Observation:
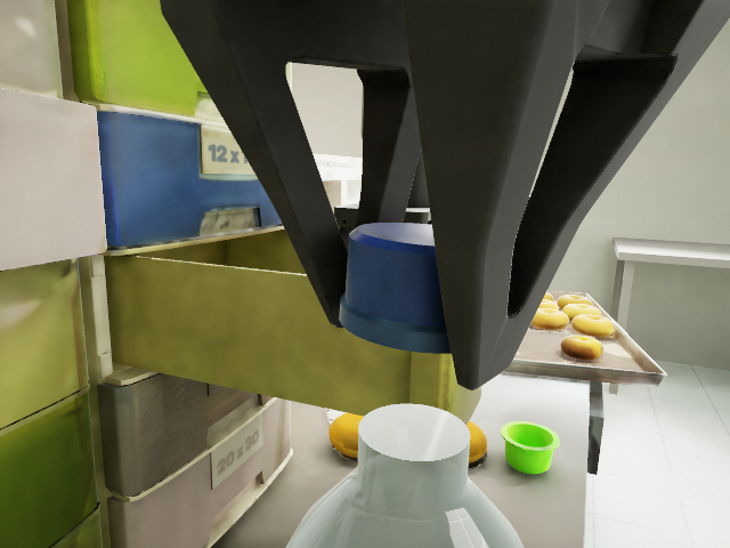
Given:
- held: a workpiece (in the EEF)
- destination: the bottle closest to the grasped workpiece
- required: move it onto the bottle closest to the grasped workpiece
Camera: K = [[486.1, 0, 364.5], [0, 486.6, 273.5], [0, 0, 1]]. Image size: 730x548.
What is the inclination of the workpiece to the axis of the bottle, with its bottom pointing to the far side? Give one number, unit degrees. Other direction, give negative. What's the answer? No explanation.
1.7

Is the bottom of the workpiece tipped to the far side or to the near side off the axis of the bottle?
Far side

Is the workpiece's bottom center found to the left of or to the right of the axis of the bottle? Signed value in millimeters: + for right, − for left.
-0.1
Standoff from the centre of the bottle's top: 26.4 mm
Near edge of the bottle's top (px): (412, 461)

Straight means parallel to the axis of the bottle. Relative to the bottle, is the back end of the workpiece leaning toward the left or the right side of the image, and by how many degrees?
Toward the right side, 3.2 degrees

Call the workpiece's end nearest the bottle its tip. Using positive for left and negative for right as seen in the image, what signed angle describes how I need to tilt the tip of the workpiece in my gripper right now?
-3.2°
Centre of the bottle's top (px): (413, 429)
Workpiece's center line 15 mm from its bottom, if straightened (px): (421, 255)
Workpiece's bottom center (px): (418, 321)
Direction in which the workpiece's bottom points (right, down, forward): [-0.07, 0.97, 0.24]
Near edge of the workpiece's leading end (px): (416, 352)
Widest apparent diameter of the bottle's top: 112 px
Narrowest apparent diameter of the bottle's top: 57 px
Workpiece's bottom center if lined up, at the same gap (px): (418, 321)

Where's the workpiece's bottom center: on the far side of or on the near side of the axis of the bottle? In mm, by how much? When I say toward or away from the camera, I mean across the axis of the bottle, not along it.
0.2 mm to the near side
